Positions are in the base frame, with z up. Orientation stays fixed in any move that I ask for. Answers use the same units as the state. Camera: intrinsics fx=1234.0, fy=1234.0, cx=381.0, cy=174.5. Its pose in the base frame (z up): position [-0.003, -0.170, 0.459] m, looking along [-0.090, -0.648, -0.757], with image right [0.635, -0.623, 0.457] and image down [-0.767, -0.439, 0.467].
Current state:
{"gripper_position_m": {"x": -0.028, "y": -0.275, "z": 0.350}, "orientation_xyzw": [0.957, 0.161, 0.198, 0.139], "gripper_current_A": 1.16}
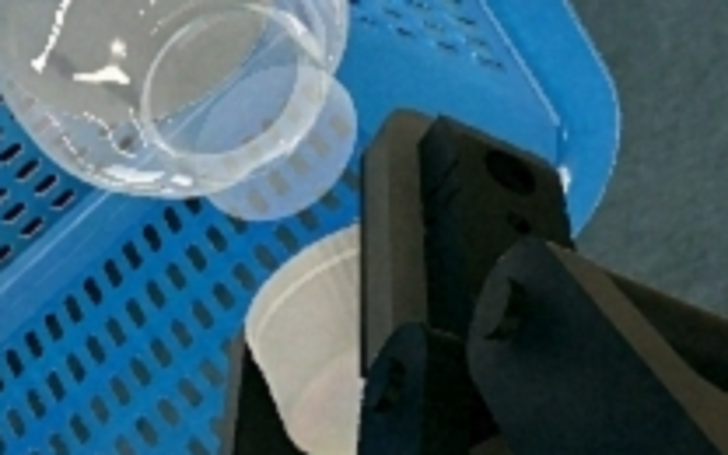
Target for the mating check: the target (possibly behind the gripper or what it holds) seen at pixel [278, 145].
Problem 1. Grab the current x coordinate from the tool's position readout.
-0.028

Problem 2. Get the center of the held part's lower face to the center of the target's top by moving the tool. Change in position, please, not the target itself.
{"x": 0.004, "y": 0.000, "z": -0.033}

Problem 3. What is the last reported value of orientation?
[0.957, 0.161, 0.198, 0.139]

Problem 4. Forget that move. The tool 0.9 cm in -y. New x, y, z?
{"x": -0.028, "y": -0.284, "z": 0.350}
